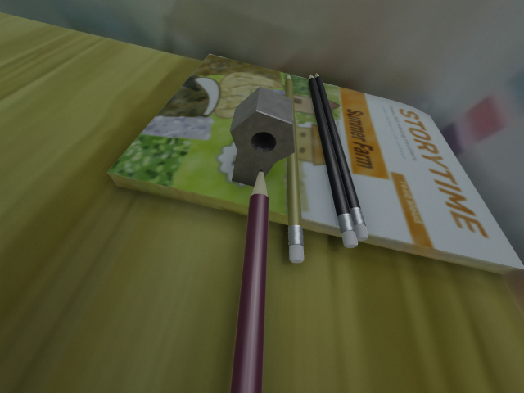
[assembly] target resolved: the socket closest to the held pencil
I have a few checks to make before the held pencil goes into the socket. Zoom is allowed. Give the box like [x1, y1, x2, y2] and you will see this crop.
[190, 90, 330, 230]
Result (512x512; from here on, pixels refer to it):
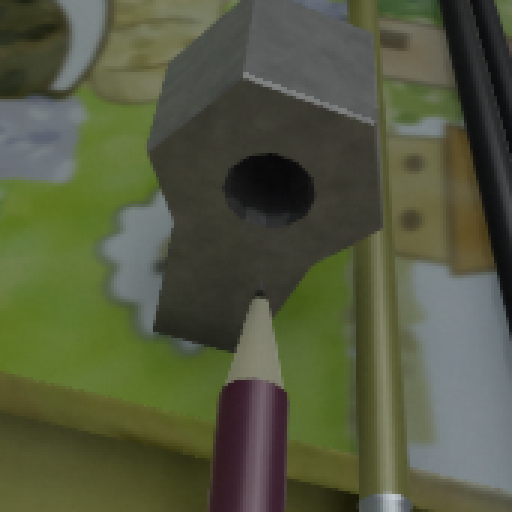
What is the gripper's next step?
Shift the held pencil 3.7 mm to the near side. Then guide it straight in.
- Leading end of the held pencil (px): (261, 277)
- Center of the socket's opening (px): (269, 192)
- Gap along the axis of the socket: 10.8 mm
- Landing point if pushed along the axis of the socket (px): (268, 215)
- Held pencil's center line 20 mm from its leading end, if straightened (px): (247, 421)
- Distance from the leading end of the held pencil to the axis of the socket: 3.7 mm
